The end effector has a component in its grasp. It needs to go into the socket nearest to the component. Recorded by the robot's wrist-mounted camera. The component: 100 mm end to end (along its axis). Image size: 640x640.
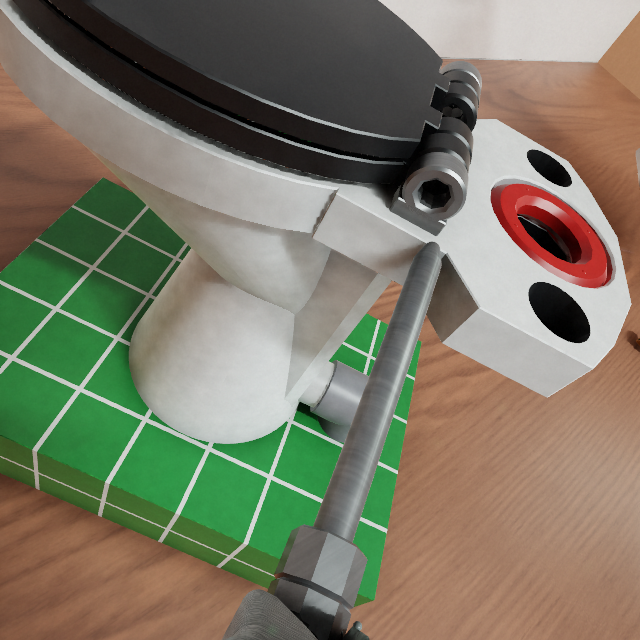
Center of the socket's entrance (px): (449, 120)
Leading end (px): (433, 244)
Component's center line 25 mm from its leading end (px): (403, 330)
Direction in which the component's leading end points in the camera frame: [0.35, -0.73, 0.58]
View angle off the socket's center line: 25 degrees
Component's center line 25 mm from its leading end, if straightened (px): (417, 327)
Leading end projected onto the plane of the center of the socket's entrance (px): (450, 157)

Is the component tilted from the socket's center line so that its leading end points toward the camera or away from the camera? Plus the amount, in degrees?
Toward, 4 degrees

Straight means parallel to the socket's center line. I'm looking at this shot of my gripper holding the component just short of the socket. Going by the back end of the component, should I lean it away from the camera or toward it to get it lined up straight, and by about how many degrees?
Toward the camera, 4°

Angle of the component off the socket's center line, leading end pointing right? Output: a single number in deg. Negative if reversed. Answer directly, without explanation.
5

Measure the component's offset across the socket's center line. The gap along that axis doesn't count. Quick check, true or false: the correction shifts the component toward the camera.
True

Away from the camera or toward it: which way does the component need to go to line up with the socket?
toward
